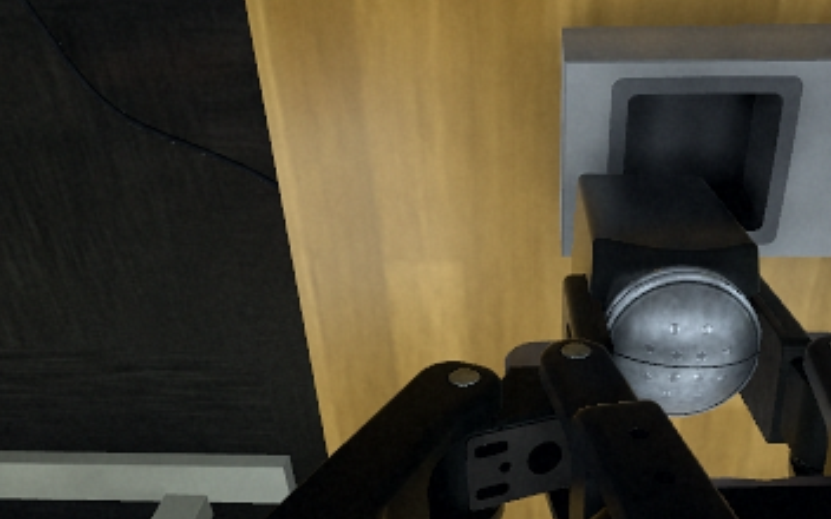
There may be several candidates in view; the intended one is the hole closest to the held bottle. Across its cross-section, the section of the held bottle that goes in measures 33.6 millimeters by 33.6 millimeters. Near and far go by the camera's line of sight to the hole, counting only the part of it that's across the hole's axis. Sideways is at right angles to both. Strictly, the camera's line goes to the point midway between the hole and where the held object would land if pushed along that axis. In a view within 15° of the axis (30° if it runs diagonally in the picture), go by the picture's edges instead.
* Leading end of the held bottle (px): [635, 233]
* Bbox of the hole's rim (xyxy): [619, 92, 785, 232]
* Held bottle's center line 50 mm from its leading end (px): [667, 315]
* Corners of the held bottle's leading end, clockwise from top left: [577, 171], [705, 175], [689, 292], [569, 288]
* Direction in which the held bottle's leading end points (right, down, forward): [0.01, -0.41, 0.91]
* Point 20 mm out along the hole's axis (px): [712, 198]
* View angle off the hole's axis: 25°
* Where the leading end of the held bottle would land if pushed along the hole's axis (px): [632, 223]
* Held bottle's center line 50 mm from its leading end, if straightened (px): [657, 342]
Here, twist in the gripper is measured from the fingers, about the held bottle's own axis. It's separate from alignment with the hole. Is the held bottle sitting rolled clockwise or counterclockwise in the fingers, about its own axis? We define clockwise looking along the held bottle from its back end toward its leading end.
Clockwise
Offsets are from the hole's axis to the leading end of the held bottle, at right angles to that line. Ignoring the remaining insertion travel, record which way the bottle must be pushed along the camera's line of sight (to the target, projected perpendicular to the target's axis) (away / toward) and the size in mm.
Toward, 10.4 mm
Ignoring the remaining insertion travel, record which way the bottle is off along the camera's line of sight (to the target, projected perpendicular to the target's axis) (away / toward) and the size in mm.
Away, 10.4 mm
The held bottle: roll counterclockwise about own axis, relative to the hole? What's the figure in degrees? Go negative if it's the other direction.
-3
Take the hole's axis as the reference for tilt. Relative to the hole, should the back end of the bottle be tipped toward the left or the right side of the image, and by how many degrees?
Toward the left side, 4 degrees
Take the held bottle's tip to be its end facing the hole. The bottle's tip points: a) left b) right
a
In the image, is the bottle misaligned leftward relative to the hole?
Yes
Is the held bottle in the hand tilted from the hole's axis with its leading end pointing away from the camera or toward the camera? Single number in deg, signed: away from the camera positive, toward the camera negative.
6
